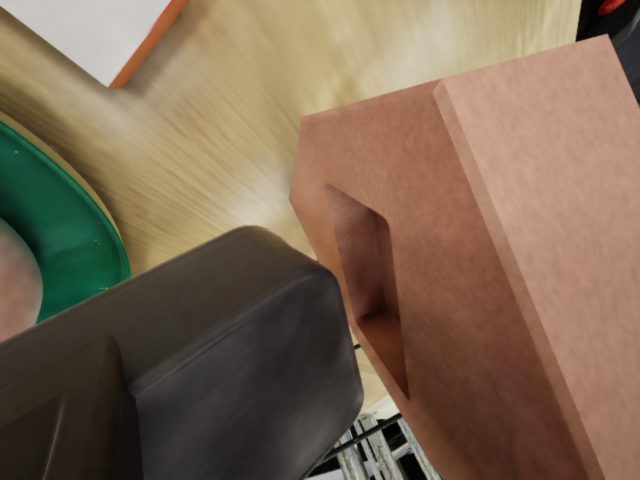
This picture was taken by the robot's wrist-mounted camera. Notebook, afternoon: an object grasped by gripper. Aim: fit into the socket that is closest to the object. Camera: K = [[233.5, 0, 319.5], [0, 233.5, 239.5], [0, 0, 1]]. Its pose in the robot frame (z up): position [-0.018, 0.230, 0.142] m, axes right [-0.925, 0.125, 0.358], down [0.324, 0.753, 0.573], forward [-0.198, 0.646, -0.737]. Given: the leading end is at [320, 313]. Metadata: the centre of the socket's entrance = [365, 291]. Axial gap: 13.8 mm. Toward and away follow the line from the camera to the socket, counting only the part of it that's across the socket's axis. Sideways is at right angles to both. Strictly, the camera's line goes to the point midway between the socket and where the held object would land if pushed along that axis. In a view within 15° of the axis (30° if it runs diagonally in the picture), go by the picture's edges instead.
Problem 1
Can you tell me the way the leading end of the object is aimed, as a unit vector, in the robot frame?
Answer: [-0.95, 0.06, -0.32]

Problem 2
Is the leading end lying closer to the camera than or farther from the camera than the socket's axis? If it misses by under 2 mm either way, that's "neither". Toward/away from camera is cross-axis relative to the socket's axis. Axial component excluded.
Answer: neither

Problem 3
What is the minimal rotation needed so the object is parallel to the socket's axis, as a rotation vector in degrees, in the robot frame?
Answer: [-1, 18, 5]

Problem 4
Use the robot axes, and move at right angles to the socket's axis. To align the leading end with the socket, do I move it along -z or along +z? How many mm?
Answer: 0.5 mm -z

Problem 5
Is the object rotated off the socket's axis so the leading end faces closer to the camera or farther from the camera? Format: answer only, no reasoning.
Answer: farther

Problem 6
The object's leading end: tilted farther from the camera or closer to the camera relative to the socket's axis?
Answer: farther

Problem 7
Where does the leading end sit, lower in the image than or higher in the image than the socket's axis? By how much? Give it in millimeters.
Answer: 0.5 mm lower

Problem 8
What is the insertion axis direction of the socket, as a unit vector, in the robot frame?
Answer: [-1.00, -0.03, 0.00]

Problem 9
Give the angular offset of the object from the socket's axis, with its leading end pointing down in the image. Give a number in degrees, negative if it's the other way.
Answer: -13

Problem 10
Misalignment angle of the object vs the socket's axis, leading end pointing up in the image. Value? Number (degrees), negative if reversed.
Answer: +13

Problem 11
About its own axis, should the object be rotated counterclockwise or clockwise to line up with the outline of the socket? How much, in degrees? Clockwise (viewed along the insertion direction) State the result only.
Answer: 2 degrees counterclockwise

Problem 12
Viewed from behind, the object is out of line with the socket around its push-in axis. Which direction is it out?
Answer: Clockwise
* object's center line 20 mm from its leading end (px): [252, 364]
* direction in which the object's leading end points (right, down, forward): [0.77, -0.44, 0.46]
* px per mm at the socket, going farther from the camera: 1.0
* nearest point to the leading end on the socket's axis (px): [319, 311]
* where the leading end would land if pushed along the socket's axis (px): [366, 293]
